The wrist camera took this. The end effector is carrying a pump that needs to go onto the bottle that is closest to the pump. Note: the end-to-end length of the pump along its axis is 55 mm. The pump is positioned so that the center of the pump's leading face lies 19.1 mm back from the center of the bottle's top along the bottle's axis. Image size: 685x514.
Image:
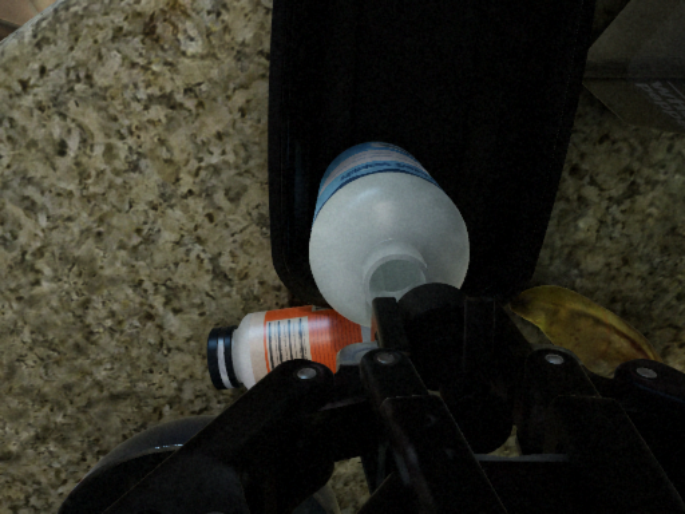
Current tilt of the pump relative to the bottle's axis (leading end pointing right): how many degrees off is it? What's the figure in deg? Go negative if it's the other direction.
-1
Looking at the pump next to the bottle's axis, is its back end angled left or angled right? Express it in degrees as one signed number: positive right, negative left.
+1
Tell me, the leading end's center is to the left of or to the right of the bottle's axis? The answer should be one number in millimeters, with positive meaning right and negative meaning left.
+7.4
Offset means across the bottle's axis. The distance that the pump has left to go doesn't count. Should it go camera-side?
Yes.
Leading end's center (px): [433, 322]
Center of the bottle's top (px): [397, 286]
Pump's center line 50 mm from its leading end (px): [472, 414]
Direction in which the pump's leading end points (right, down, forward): [-0.02, -0.30, 0.95]
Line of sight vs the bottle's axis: 23°
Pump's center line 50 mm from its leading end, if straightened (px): [469, 417]
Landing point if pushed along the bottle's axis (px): [424, 299]
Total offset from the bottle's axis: 10.7 mm
